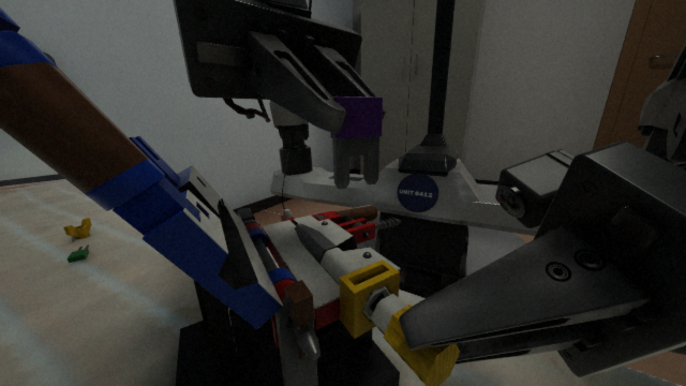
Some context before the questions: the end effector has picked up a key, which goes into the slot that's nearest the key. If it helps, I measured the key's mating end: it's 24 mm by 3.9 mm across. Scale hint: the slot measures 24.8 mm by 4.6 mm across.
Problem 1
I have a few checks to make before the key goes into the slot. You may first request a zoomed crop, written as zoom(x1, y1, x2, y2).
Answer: zoom(230, 56, 560, 386)
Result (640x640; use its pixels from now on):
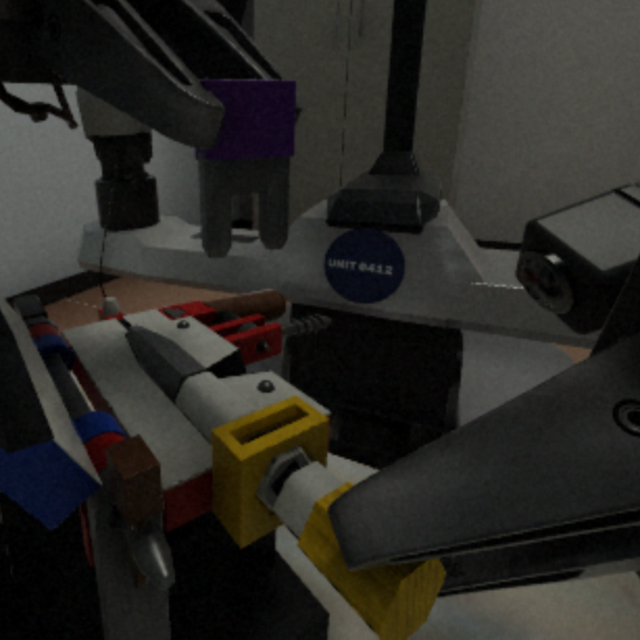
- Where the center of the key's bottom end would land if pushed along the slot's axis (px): [246, 415]
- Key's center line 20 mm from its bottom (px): [245, 177]
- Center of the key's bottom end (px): [246, 252]
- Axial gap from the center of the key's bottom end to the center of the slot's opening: 50.5 mm
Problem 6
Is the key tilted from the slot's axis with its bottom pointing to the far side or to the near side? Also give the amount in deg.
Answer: Far side, 1°
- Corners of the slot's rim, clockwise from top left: [228, 432], [295, 404], [309, 414], [241, 445]
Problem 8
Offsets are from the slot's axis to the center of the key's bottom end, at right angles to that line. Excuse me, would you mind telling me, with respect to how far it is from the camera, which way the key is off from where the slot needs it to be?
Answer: Too far from the camera
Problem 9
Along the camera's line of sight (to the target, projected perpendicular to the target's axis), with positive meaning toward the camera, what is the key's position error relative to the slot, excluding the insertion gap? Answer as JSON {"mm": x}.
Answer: {"mm": -3.1}
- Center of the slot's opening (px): [270, 423]
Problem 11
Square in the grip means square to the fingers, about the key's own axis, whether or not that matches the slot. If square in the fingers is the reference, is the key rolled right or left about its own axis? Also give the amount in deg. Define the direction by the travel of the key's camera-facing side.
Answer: Left, 15°
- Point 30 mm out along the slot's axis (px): [272, 328]
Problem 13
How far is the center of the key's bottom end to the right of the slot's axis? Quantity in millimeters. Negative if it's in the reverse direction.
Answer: -7.1
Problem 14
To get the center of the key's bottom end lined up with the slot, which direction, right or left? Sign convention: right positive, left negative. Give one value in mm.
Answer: +7.1
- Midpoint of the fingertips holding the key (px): [252, 127]
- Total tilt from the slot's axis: 1°
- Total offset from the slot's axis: 7.7 mm
